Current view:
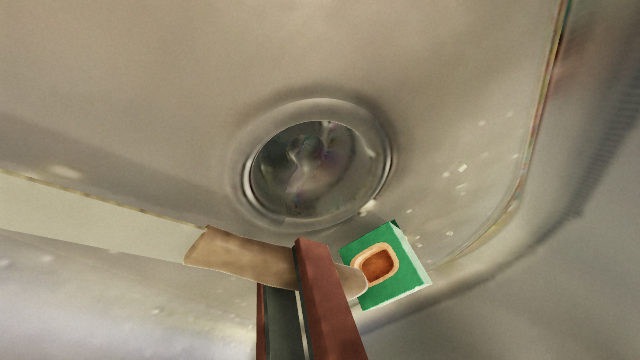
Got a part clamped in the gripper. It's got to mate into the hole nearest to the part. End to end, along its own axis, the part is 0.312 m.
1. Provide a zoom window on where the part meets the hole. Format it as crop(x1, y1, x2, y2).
crop(240, 170, 430, 360)
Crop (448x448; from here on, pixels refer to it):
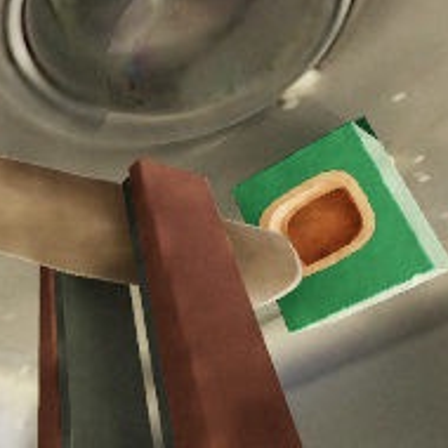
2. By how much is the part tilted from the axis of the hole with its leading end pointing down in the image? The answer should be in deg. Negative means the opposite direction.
8
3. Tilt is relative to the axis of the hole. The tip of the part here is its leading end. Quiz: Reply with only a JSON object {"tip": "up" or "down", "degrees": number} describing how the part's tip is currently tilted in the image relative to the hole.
{"tip": "down", "degrees": 8}
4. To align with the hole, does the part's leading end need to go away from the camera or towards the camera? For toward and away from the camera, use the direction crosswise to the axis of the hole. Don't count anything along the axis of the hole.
Towards
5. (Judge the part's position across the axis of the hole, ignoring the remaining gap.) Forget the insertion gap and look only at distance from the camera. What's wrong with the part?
Too far from the camera.
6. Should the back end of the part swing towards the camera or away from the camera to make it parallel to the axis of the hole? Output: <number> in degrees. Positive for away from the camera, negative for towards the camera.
-16
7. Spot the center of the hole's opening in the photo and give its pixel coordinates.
(314, 223)
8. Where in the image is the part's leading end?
(278, 276)
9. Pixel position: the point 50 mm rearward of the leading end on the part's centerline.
(143, 241)
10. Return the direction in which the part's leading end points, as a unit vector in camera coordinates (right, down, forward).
[0.72, 0.42, 0.55]
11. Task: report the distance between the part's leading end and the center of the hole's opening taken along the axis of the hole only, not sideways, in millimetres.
8 mm
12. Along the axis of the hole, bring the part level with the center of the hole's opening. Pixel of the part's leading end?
(288, 275)
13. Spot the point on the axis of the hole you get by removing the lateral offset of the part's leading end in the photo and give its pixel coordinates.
(304, 222)
